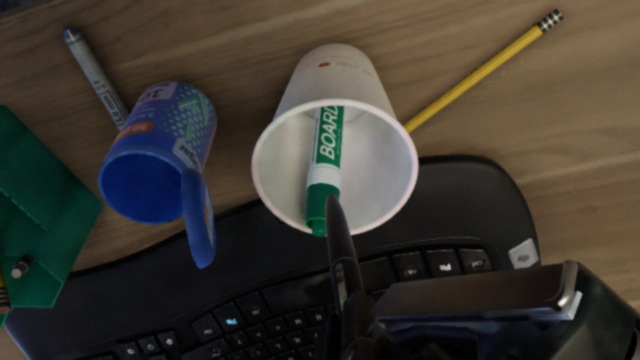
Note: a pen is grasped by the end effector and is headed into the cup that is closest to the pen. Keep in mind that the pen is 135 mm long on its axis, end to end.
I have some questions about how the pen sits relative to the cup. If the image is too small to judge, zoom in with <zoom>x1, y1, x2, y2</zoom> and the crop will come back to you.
<zoom>170, 0, 500, 330</zoom>
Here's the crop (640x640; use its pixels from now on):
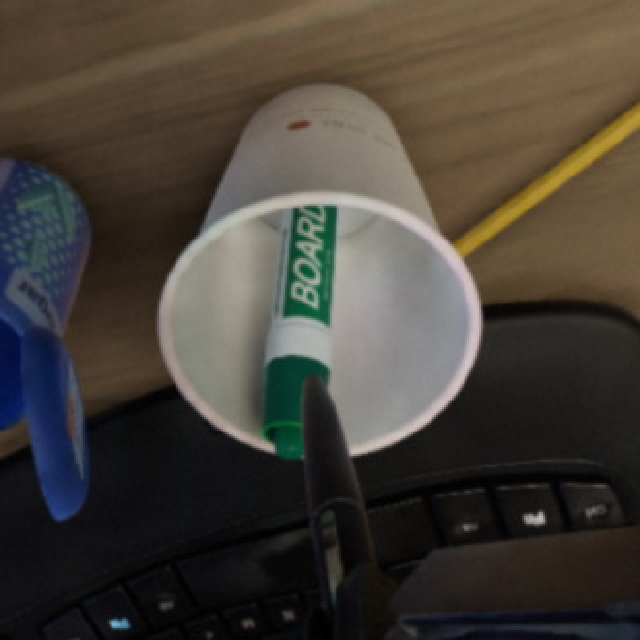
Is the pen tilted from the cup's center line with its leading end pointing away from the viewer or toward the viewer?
away
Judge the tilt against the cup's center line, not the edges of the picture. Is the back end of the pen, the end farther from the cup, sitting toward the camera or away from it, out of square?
Toward the camera
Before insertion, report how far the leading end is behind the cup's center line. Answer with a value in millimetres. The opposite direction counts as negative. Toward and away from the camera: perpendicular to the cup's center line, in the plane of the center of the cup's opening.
-6
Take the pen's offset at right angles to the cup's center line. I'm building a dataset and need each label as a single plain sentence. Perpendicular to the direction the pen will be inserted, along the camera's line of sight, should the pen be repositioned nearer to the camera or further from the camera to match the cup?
It should be repositioned further from the camera.
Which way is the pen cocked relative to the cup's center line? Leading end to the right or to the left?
left
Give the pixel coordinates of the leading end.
(313, 384)
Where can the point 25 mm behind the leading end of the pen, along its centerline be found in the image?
(320, 425)
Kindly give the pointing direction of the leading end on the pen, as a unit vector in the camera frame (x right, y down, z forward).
[-0.05, -0.35, 0.94]
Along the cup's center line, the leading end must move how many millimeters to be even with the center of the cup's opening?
28 mm
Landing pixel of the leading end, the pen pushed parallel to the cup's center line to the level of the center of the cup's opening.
(313, 320)
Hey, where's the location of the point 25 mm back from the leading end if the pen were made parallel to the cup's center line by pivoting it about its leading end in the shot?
(313, 450)
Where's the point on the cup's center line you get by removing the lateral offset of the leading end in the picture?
(319, 402)
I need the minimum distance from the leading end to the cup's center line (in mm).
6 mm
